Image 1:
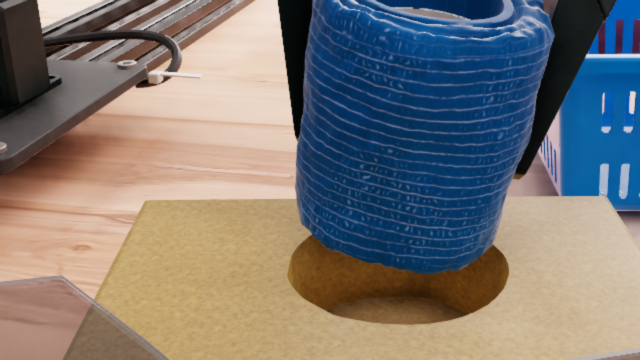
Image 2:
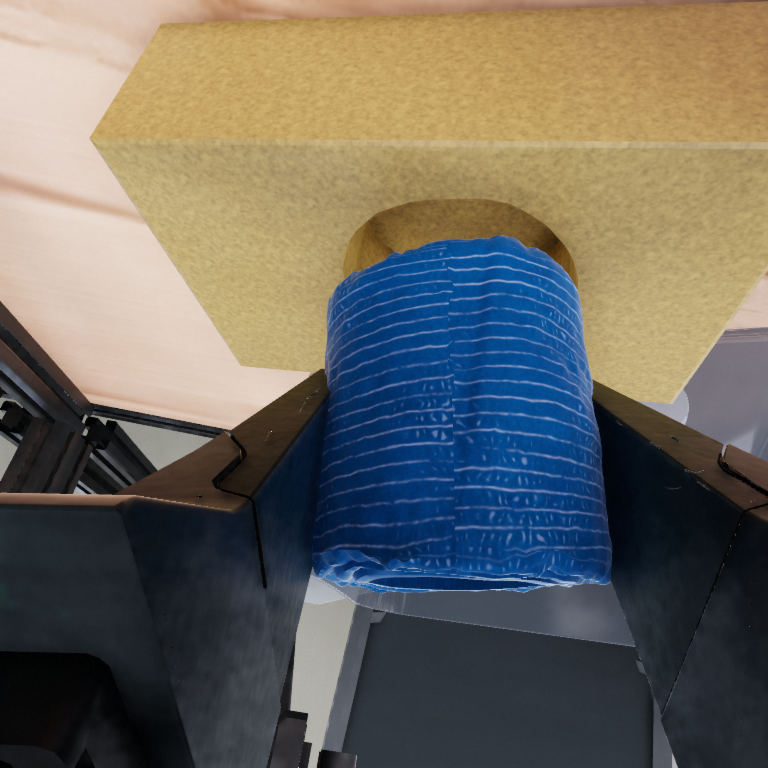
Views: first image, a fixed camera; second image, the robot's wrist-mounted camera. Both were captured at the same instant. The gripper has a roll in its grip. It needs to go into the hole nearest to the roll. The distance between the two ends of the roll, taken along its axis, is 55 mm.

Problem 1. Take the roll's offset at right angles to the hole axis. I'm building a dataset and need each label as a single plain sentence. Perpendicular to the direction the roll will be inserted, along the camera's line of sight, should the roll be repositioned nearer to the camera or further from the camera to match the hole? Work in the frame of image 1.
It should be repositioned nearer to the camera.

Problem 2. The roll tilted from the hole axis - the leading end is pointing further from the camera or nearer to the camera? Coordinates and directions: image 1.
further

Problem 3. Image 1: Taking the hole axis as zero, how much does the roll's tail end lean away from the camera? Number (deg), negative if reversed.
-6

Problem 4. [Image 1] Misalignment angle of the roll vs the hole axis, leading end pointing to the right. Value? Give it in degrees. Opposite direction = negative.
-8
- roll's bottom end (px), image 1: (395, 216)
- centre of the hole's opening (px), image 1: (396, 263)
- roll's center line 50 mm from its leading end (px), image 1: (430, 15)
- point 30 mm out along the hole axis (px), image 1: (397, 144)
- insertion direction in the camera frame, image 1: [0.03, 0.91, 0.41]
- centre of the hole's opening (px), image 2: (454, 285)
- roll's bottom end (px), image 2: (449, 302)
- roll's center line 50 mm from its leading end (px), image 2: (455, 557)
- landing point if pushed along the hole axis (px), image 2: (454, 267)
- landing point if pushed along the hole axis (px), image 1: (395, 250)
